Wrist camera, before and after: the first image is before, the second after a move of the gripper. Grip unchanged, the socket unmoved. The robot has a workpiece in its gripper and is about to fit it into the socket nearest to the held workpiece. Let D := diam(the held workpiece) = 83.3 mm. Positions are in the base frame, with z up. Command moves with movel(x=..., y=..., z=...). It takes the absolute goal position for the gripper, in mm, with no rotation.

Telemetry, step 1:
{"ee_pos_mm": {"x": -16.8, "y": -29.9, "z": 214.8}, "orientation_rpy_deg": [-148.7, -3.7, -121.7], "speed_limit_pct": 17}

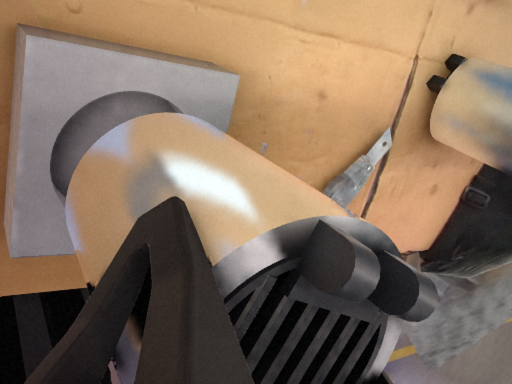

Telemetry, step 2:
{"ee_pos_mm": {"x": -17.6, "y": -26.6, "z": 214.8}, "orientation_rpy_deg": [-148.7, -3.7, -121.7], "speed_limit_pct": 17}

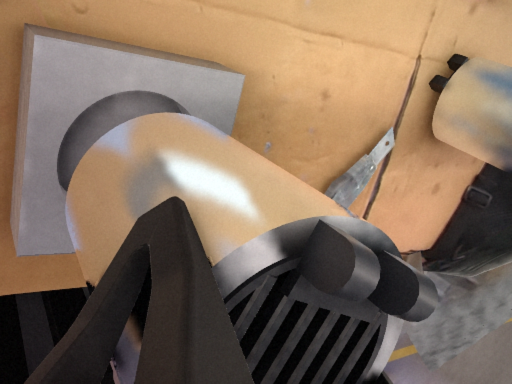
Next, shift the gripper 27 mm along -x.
movel(x=-44.6, y=-26.6, z=214.8)
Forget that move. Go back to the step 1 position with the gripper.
movel(x=-16.8, y=-29.9, z=214.8)
